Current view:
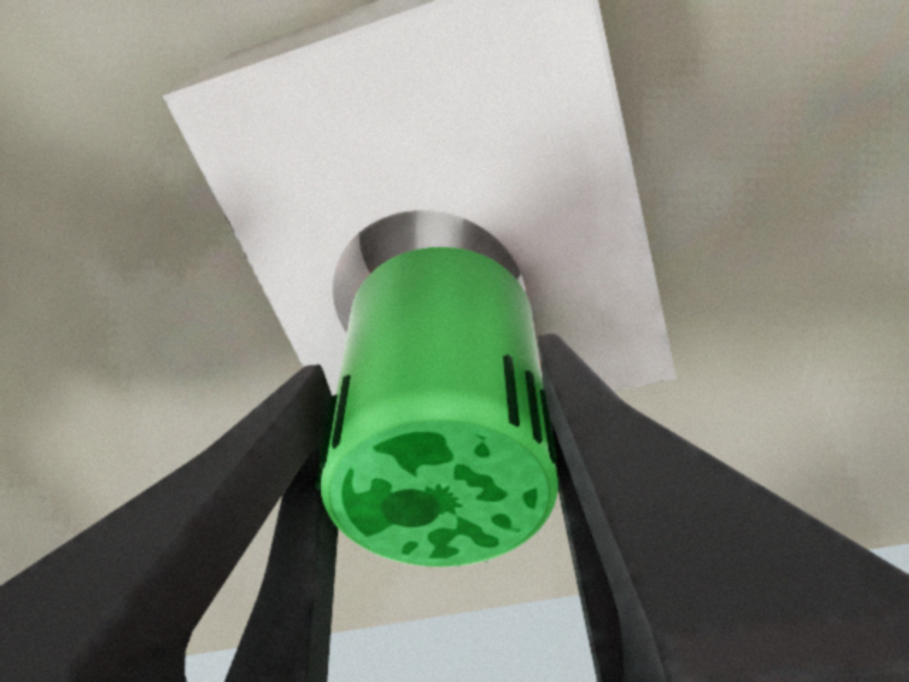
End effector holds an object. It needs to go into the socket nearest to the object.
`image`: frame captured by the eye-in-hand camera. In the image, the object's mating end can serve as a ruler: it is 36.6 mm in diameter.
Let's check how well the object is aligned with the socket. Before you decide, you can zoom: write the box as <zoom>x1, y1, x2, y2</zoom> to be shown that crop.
<zoom>270, 90, 700, 520</zoom>
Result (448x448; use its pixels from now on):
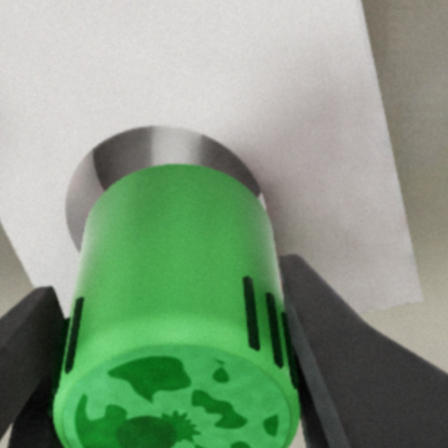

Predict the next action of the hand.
Swing the object's back end 7° to the left and 4° toward the viewer, pivoting on its leading end. Shift the object 3.6 mm to the left and 2.0 mm toward the viewer. Then push it straight in.

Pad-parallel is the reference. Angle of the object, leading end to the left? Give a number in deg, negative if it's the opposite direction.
0
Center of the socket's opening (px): (165, 220)
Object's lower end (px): (178, 244)
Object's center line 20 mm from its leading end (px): (177, 312)
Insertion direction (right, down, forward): [0.10, -0.54, 0.83]
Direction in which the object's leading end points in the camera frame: [-0.01, -0.62, 0.79]
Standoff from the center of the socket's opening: 4.2 mm
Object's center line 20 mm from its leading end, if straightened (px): (165, 304)
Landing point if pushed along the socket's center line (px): (180, 233)
